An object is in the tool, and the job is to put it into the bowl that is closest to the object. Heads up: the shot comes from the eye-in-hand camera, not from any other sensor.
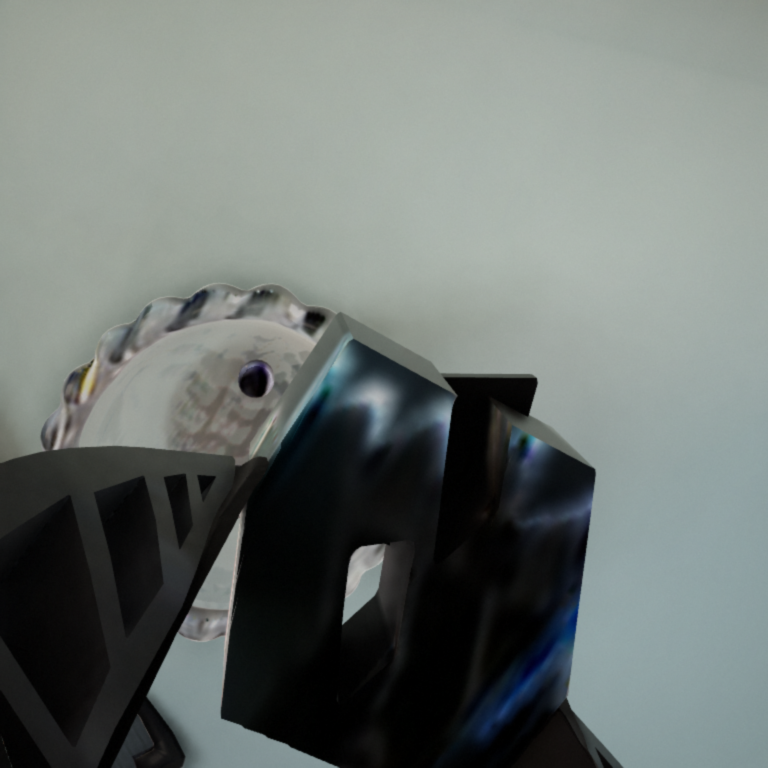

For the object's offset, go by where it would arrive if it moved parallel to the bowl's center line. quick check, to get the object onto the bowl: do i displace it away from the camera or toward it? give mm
away from the camera, 22.8 mm
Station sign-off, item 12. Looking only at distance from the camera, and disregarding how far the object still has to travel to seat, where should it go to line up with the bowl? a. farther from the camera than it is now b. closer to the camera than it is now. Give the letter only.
a
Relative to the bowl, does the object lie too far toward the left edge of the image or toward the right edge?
It lies too far toward the right edge.
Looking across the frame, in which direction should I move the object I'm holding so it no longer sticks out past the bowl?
To the left.
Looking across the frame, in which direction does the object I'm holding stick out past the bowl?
To the right.
